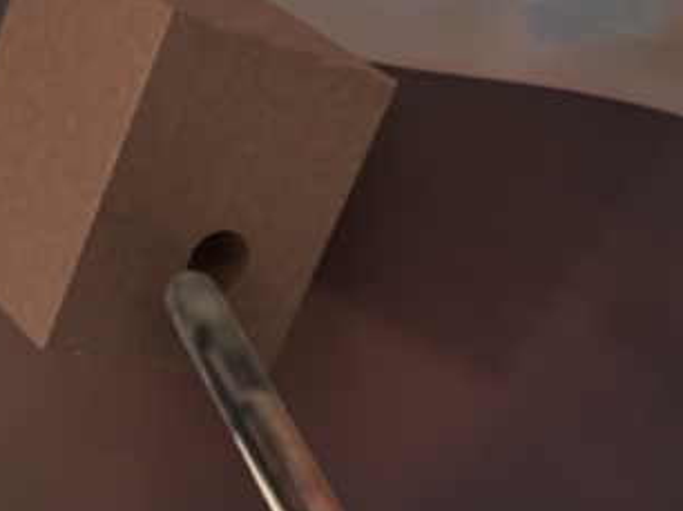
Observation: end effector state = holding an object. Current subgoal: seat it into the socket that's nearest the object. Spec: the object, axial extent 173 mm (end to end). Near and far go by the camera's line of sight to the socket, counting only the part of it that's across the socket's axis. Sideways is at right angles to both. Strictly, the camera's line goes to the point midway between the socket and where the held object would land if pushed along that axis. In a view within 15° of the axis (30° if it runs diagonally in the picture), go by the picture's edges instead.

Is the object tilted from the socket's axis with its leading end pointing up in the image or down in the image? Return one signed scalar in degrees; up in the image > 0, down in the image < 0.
13

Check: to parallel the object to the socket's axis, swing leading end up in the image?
no

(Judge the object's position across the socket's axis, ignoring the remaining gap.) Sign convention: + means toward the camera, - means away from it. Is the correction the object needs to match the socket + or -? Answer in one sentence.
The correction is -.

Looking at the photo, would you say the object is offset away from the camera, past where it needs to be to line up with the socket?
No
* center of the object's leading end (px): [185, 285]
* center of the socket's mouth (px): [218, 263]
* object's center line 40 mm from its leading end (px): [288, 474]
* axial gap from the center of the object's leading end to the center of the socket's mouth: 9.3 mm
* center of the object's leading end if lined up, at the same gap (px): [249, 290]
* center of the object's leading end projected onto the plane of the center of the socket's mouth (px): [154, 257]
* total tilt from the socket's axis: 13°
